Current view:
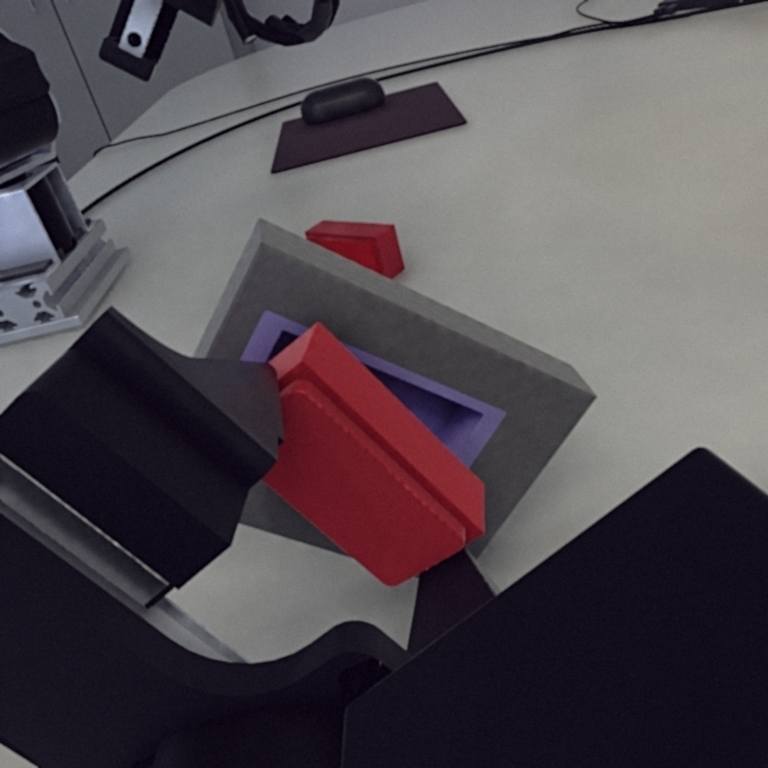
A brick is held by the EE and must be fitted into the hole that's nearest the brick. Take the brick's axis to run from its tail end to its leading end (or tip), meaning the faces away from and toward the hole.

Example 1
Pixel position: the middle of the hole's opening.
(361, 420)
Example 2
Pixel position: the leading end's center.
(361, 438)
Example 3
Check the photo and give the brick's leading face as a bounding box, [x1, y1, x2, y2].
[234, 320, 484, 537]
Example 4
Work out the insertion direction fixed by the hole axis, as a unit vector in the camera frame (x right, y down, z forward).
[-0.17, -0.49, 0.86]
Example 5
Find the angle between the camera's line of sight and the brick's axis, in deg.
37
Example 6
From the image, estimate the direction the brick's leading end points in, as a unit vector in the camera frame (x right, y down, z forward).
[0.11, -0.52, 0.85]
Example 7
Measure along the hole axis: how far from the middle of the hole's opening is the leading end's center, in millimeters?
14 mm
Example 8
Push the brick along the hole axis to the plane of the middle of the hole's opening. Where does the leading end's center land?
(354, 410)
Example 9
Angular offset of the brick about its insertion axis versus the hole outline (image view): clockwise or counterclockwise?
clockwise
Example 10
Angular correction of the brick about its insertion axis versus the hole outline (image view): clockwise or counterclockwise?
counterclockwise
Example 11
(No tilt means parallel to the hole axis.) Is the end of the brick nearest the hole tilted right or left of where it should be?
right
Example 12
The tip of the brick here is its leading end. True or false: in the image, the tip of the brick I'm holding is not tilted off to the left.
True
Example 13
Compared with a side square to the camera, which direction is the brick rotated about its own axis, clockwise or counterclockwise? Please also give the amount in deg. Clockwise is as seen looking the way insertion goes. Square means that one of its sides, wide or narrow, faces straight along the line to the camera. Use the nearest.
36° clockwise
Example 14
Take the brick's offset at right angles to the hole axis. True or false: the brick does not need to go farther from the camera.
False
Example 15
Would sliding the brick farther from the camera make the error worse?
No
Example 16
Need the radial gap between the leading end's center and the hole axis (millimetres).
4
